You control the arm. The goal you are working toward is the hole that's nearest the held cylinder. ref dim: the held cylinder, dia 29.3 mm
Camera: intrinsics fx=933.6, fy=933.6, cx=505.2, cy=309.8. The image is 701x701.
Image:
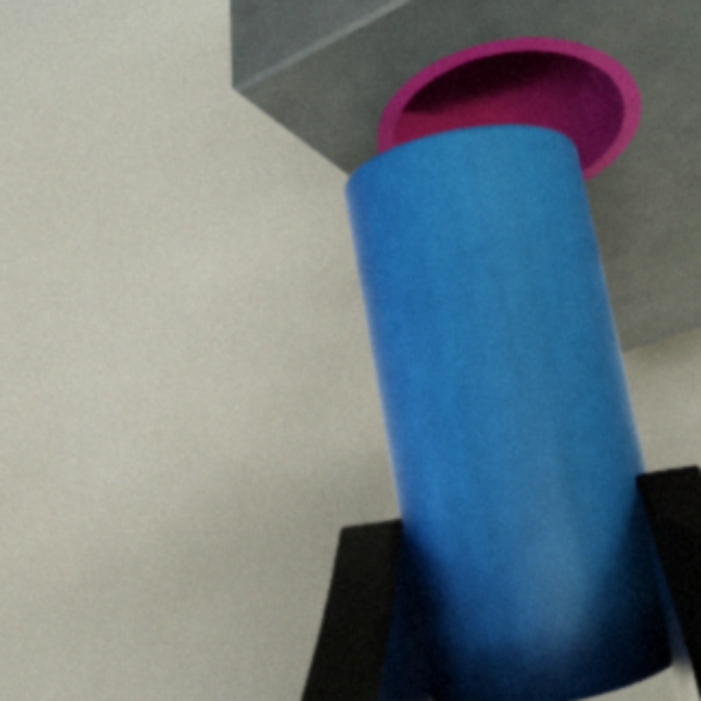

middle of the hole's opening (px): (509, 132)
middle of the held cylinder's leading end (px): (460, 169)
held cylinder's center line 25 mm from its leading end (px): (498, 365)
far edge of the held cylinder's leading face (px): (467, 202)
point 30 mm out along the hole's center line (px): (548, 341)
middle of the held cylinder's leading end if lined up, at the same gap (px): (516, 168)
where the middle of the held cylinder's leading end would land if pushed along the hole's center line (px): (454, 132)
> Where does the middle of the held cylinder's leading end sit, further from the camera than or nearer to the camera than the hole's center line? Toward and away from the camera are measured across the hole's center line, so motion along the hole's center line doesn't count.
nearer
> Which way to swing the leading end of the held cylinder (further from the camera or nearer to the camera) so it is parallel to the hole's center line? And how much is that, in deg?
16 degrees further
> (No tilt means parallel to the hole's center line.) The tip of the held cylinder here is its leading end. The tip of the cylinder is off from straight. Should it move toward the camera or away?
away
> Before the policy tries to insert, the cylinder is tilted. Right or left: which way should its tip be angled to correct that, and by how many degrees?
Right, 2 degrees
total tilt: 17 degrees
